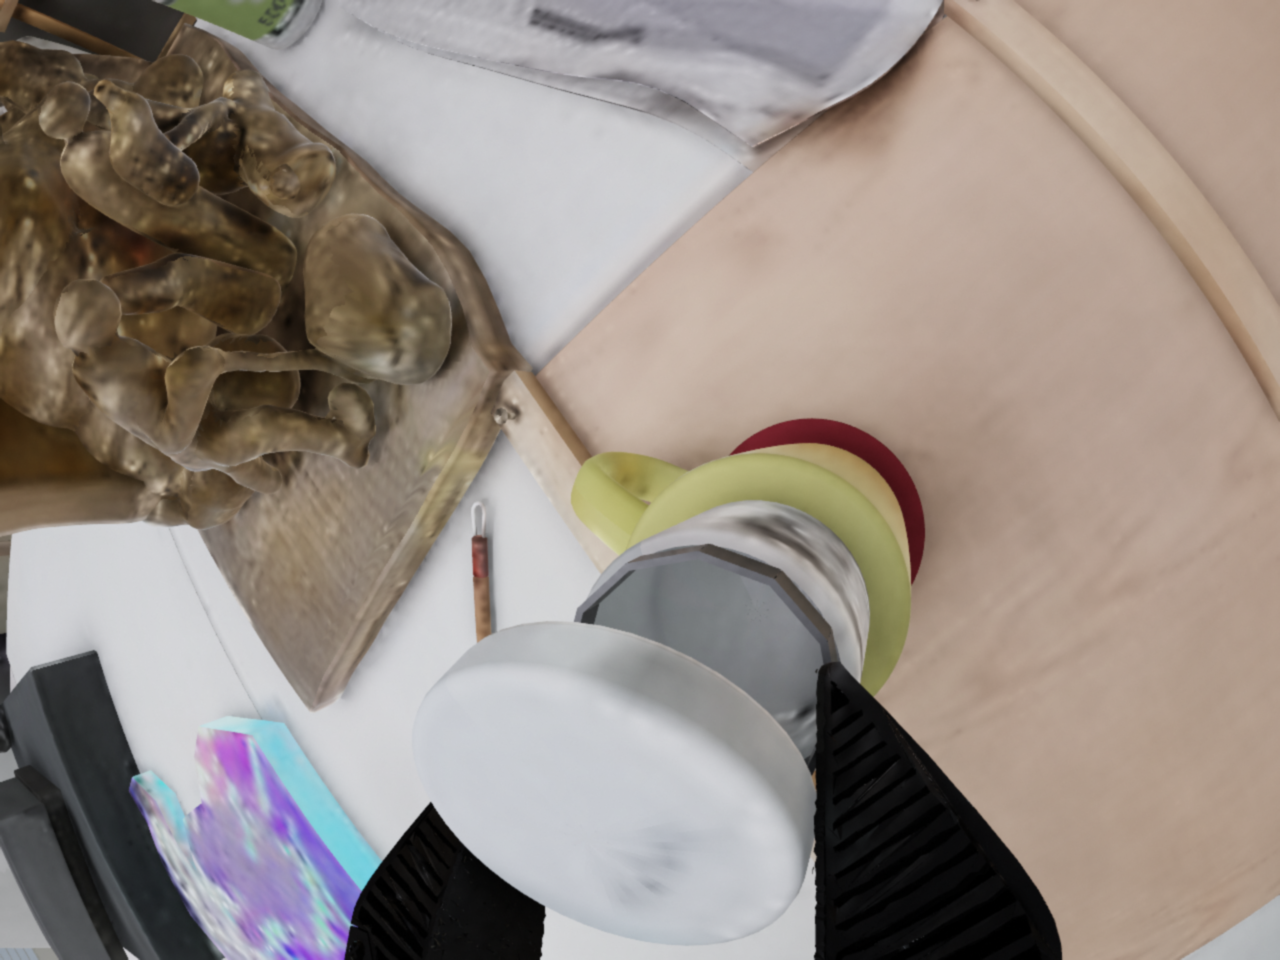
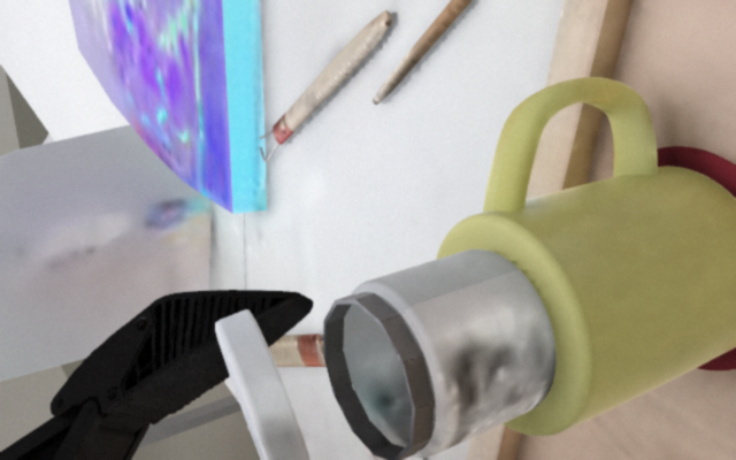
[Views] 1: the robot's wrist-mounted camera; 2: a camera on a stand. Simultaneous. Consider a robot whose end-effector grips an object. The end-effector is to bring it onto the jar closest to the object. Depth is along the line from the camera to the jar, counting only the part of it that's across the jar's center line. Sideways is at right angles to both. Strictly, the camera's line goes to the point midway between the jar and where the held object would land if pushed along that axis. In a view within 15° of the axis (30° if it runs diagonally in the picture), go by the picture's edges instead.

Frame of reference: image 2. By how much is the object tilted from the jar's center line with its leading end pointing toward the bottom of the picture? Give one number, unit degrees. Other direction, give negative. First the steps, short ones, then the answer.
Leading end at [281, 401]
10 mm back along its center line: [249, 414]
If it were straight, that would be at [251, 413]
The difference has a component of 1.0 px toward the bottom of the picture
At about 3.43 px/mm, that's 1.0 / 3.43 = 0.3 mm
Its rear end leans asin(0.3 / 10) = 2° that way, so its leading end points toward the top of the picture
So: -2

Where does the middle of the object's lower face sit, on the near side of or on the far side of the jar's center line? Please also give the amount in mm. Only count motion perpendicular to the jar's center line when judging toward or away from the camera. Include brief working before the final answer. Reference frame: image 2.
Image 2: leading end at [281, 401], jar at [365, 379]
Image 1: leading end at [616, 786], jar at [692, 694]
Let g be the gap along the axis, d the offset away from image 2's camera, and s the offset downward in image 2
s ≈ -2.7 mm
In image 2 it looks 25.9 mm out along the axis: 0.9 g + 0.44 d = 25.9
In image 1 it looks 17.9 mm out along the axis: 0.5 g + 0.75 d - 0.44 s = 17.9
Solving: g = 26.5 mm, d = 4.6 mm
So: 4.6 mm to the far side

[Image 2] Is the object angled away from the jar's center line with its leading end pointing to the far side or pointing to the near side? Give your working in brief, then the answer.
If it were straight, the object would be seen about 70° from end-on
It's seen about 86° from end-on
Its rear end leans 86 - 70 = 16° to the far side, so its leading end points to the near side
So: Near side
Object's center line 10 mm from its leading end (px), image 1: [588, 835]
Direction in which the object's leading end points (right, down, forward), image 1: [0.35, -0.36, 0.86]
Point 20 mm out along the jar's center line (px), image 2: [309, 401]
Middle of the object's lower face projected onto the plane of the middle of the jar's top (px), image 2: [356, 373]
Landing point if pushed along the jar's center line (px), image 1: [676, 714]
